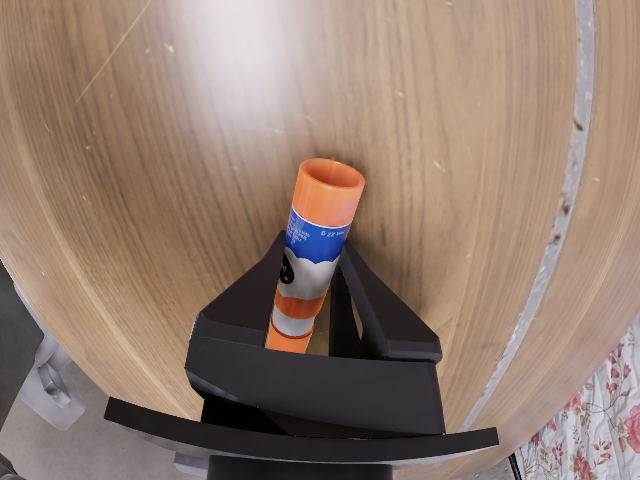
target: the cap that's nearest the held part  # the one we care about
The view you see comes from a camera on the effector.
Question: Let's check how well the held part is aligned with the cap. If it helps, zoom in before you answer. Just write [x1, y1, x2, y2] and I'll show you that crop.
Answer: [190, 180, 410, 400]
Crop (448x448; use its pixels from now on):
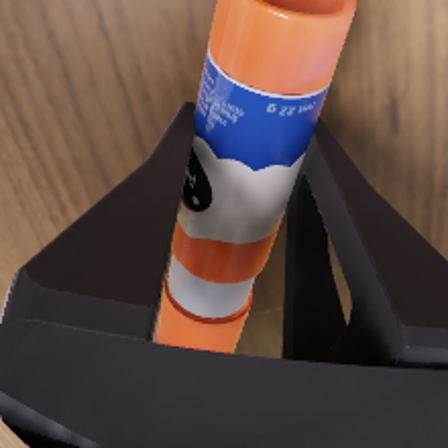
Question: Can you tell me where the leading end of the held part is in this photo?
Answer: [209, 283]
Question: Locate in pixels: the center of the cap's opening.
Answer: [208, 289]
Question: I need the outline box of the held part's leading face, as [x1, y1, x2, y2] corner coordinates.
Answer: [167, 251, 249, 318]
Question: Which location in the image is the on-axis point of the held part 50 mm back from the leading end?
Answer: [243, 158]
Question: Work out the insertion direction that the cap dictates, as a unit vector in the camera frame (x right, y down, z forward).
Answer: [-0.23, 0.82, 0.52]
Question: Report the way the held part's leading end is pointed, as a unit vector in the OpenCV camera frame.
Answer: [-0.22, 0.77, 0.60]
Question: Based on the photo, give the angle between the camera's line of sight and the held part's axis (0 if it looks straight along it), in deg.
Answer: 37.5°
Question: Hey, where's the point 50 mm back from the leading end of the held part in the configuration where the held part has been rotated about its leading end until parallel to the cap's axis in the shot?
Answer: [244, 146]
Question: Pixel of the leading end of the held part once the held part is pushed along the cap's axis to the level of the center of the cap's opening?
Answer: [205, 299]
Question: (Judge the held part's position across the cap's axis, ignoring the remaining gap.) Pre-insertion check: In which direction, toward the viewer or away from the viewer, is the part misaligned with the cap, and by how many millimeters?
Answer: Toward the viewer, 4 mm
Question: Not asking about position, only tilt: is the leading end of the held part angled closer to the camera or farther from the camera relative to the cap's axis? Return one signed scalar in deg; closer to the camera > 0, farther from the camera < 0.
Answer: -5.4
